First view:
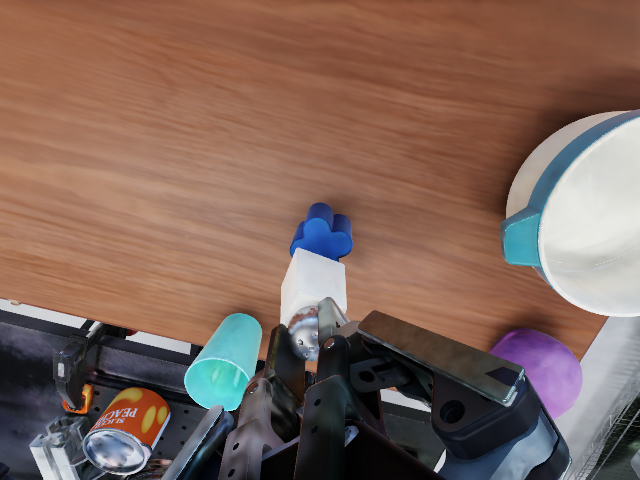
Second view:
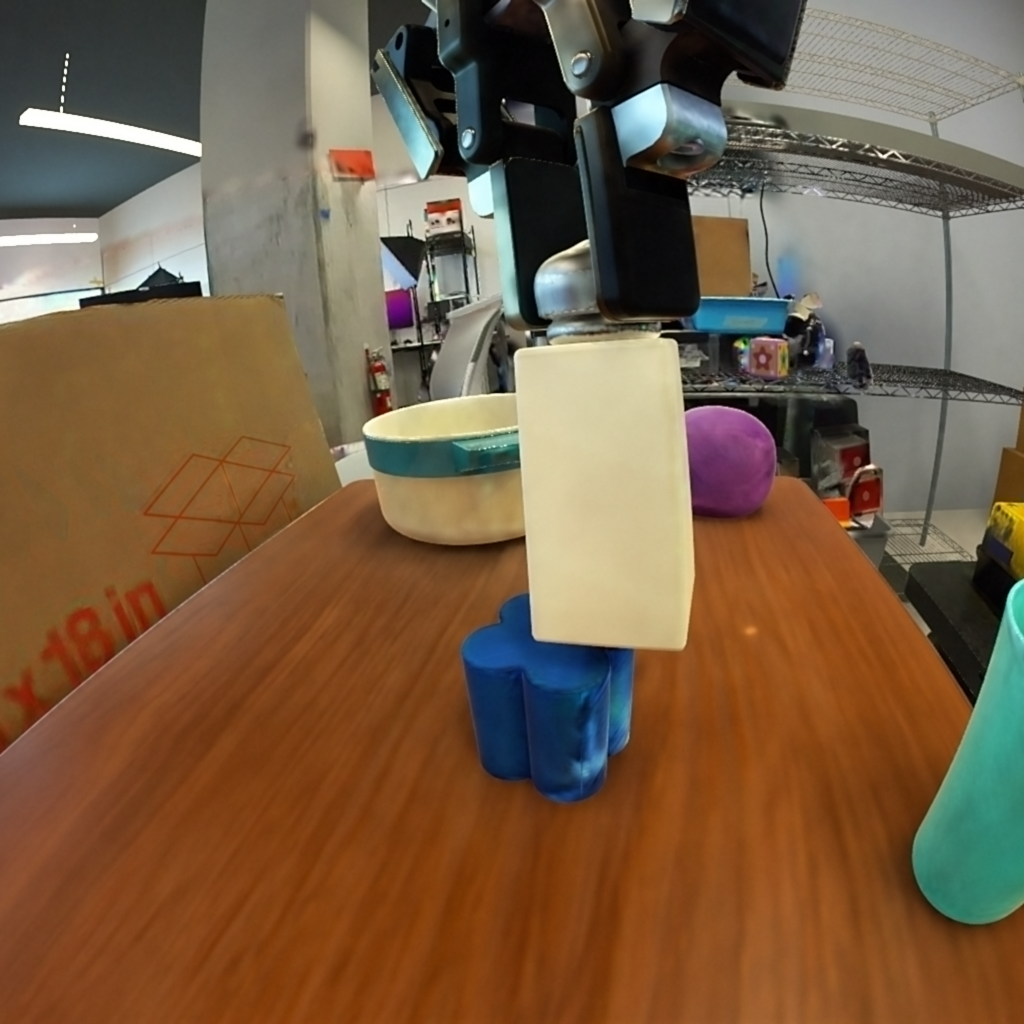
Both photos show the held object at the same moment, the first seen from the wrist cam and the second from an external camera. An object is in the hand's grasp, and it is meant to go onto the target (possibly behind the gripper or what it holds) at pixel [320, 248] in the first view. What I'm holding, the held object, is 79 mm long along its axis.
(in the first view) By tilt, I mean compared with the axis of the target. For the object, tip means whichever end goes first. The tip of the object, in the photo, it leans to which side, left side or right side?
left
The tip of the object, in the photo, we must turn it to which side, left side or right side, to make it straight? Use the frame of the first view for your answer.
right
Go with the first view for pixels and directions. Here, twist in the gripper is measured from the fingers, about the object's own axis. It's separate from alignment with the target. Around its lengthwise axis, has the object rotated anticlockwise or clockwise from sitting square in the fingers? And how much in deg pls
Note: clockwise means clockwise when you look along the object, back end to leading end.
anticlockwise, 34°
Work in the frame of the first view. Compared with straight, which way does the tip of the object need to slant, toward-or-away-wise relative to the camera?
Toward the camera
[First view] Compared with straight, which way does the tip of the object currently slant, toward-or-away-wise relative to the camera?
Away from the camera
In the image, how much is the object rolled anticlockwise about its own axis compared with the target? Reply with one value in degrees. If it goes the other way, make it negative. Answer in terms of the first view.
11
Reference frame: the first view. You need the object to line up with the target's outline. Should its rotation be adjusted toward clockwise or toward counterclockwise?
It should be adjusted toward clockwise.
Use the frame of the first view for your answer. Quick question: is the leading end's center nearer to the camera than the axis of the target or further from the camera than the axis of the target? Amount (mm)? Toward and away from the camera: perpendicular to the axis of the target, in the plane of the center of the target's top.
further, 17 mm
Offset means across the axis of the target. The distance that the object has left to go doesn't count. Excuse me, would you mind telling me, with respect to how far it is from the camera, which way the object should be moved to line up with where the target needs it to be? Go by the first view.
Nearer the camera
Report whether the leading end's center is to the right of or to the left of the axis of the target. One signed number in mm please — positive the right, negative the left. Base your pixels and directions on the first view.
-3
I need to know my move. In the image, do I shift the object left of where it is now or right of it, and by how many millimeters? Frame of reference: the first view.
Right of it, 3 mm
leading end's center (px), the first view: (312,275)
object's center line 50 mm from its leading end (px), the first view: (312,314)
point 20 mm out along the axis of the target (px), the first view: (319,260)
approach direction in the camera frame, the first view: [0.06, -0.35, 0.93]
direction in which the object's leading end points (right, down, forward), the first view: [-0.01, -0.33, 0.94]
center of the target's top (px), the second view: (549,634)
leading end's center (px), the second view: (621,608)
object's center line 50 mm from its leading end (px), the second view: (608,383)
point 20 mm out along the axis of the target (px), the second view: (545,561)
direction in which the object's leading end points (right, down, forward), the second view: [0.11, 0.95, 0.30]
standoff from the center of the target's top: 9 mm
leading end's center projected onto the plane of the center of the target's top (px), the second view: (620,639)
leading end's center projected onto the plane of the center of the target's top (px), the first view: (313,269)
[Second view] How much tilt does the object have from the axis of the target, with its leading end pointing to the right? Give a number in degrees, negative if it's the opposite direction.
2
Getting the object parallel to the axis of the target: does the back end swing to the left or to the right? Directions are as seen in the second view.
right
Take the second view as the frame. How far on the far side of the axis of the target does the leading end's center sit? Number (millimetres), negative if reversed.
-3
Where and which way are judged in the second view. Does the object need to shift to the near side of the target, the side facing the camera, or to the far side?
far
